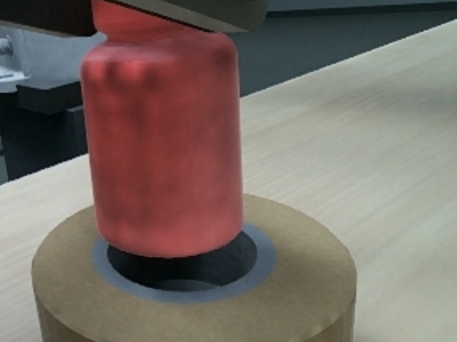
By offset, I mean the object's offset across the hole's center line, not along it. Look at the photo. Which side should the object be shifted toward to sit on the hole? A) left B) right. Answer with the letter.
B
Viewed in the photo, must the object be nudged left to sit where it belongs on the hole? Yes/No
No
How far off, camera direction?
2.9 mm too close to the camera.
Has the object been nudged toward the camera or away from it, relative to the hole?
Toward it
